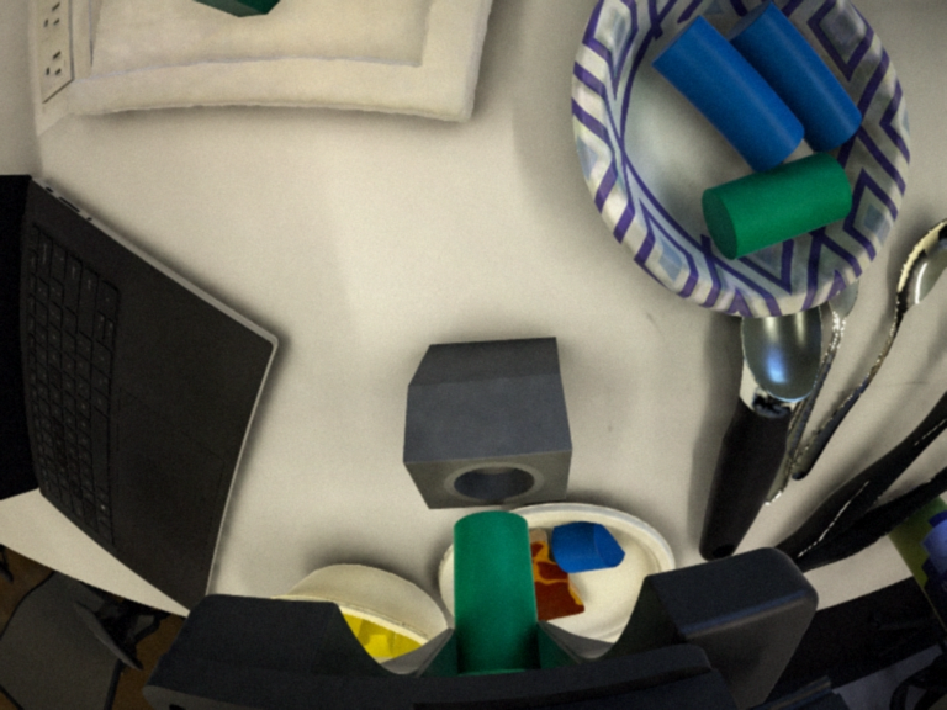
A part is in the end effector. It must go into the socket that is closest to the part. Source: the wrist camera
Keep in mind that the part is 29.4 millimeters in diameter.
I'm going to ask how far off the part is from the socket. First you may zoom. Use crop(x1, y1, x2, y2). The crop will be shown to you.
crop(340, 390, 660, 710)
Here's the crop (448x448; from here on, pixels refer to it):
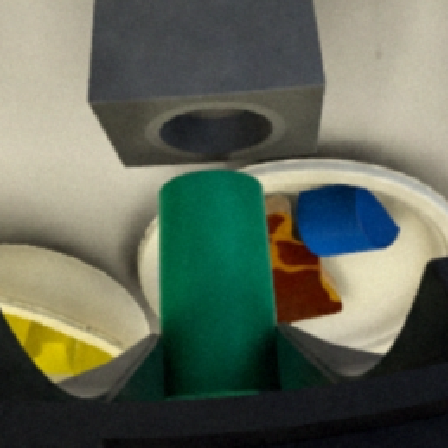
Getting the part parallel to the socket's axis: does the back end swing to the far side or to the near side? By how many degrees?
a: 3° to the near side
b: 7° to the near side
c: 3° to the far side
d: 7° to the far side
d
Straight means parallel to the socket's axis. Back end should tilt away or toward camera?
away
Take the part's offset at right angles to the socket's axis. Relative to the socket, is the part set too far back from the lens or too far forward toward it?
Too far back from the lens, 10.8 mm.
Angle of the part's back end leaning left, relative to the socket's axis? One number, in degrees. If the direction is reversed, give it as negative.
-1
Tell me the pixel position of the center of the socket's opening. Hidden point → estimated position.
[216, 132]
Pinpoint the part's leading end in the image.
[210, 192]
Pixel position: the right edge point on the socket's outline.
[272, 129]
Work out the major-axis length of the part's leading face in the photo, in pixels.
105 px
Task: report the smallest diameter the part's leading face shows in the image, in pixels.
44 px
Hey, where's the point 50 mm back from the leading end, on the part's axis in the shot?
[220, 365]
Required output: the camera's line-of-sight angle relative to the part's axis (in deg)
64°
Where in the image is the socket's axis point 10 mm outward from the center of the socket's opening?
[217, 165]
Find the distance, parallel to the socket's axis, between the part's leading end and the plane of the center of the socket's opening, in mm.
13.9 mm
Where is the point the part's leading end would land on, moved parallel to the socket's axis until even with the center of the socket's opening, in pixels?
[208, 147]
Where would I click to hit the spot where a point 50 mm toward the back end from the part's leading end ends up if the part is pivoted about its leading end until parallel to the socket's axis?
[217, 368]
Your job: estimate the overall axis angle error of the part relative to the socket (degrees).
7°
